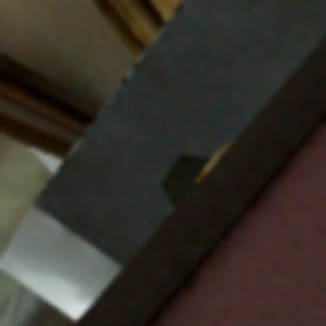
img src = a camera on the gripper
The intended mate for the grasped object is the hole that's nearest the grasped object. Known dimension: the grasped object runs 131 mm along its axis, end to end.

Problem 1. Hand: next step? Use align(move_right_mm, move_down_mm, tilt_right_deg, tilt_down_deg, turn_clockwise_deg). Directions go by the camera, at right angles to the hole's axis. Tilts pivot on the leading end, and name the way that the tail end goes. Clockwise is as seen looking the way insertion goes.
align(0.7, -0.1, -3, -1, 0)
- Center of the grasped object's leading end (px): (202, 181)
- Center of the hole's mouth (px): (199, 188)
